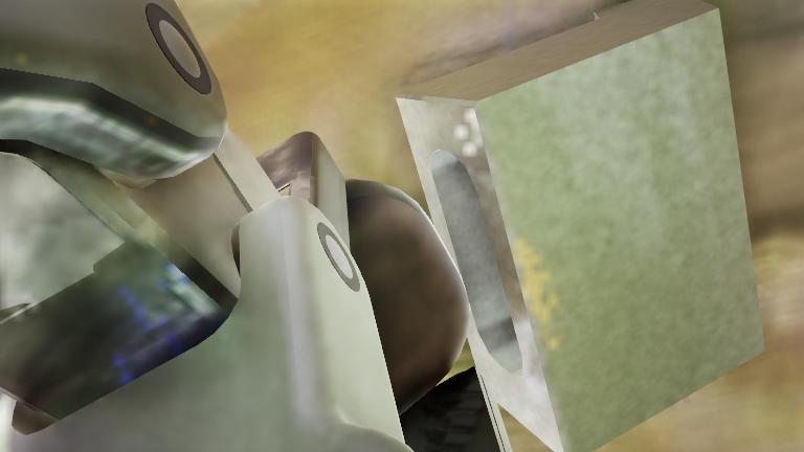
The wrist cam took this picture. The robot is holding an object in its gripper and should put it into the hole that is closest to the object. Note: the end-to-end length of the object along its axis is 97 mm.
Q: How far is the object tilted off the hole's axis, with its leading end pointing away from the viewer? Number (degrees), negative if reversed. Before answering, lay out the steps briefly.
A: If it were straight, the object would be seen about 71° from end-on
It's seen about 74° from end-on
Its tail end leans 74 - 71 = 3° away from the viewer, so its leading end points toward the viewer
So: -3

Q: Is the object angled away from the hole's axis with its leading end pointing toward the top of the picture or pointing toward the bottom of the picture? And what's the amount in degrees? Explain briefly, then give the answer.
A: Leading end at [438, 240]
10 mm back along its center line: [388, 279]
If it were straight, that would be at [381, 266]
The difference has a component of 14.9 px toward the bottom of the picture
At about 6.67 px/mm, that's 14.9 / 6.67 = 2.2 mm
Its tail end leans asin(2.2 / 10) = 13° that way, so its leading end points toward the top of the picture
So: 13 degrees up

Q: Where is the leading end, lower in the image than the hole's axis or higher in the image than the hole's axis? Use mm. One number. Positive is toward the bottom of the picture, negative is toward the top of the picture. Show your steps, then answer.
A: Leading end at [438, 240], hole at [476, 266]
Gap along the axis ≈ 3.7 mm
Pushed straight in, it lands at [459, 231]
Its miss has a component of 39.3 px toward the top of the picture
Scale that way ≈ 6.48 px/mm
Offset = 39.3 / 6.48 = 6.1 mm
So: -6.1

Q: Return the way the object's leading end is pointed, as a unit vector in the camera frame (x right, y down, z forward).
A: [0.78, -0.58, 0.25]

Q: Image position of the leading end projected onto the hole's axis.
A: [456, 276]
